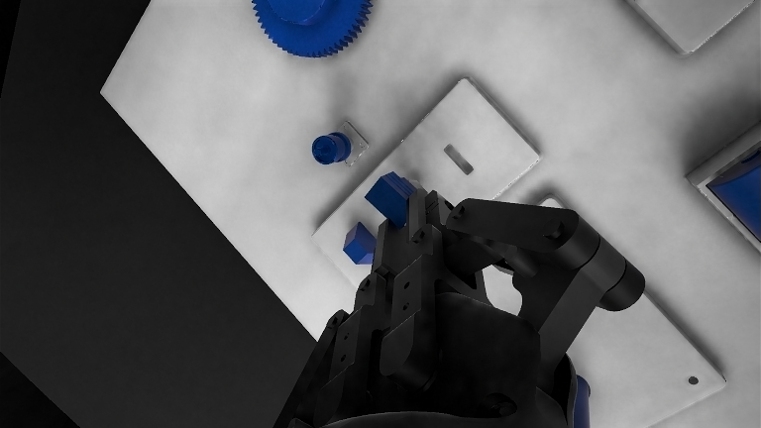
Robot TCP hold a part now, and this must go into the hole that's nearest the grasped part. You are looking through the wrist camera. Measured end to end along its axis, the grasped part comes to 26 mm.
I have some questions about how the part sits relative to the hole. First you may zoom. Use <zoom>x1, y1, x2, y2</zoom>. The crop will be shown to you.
<zoom>350, 140, 450, 240</zoom>
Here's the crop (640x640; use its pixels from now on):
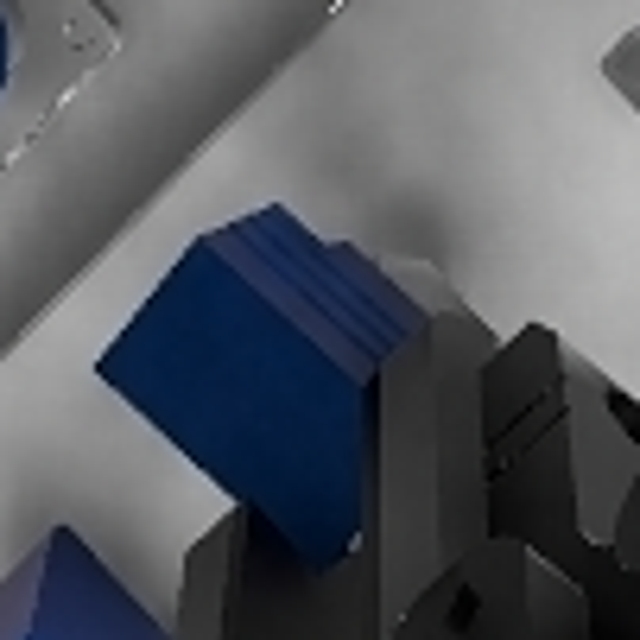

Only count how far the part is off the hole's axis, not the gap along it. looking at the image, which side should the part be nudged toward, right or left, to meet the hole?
right

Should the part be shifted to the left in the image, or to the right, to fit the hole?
It should be shifted to the right.

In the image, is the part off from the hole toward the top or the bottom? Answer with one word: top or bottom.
top

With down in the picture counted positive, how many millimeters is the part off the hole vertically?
-3 mm

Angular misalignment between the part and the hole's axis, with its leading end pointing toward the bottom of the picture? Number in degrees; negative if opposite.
1

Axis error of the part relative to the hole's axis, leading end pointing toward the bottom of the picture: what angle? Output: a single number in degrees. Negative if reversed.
1

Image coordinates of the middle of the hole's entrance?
(431, 358)

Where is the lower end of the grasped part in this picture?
(376, 336)

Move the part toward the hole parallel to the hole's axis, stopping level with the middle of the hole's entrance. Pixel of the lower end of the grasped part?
(409, 315)

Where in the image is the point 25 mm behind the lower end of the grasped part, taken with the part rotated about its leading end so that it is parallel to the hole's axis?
(262, 410)
